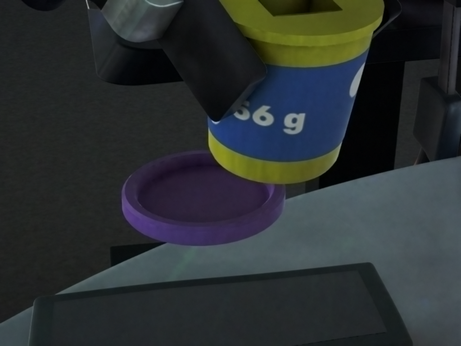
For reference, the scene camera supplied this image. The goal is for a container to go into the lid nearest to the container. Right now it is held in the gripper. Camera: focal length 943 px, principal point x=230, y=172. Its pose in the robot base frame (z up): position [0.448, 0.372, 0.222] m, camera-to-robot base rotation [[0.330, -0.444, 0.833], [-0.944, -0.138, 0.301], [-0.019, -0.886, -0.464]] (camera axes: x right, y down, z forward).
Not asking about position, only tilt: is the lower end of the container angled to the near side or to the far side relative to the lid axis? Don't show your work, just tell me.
Far side
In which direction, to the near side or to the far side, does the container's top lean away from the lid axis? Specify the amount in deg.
Near side, 5 degrees
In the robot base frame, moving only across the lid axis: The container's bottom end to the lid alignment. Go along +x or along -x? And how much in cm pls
+x, 0.5 cm
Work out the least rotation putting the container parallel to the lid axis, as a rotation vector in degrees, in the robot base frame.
[-6, 3, 0]
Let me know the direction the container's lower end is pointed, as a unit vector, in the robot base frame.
[0.06, 0.10, -0.99]
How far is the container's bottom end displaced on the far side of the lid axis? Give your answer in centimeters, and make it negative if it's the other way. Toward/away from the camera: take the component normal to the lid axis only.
-1.3
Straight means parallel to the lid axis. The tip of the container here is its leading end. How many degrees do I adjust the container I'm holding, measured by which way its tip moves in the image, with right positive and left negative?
4°
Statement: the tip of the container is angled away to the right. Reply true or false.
false
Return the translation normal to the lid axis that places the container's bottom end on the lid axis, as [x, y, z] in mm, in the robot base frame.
[4.9, 24.1, 0.0]
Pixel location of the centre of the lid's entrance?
x=203, y=185
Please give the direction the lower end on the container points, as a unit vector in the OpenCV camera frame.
[-0.06, 0.84, 0.54]
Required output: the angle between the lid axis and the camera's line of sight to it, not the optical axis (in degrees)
62 degrees
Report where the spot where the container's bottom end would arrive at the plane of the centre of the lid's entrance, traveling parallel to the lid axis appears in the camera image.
x=273, y=204
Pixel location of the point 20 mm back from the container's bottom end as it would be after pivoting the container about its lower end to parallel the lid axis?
x=273, y=84
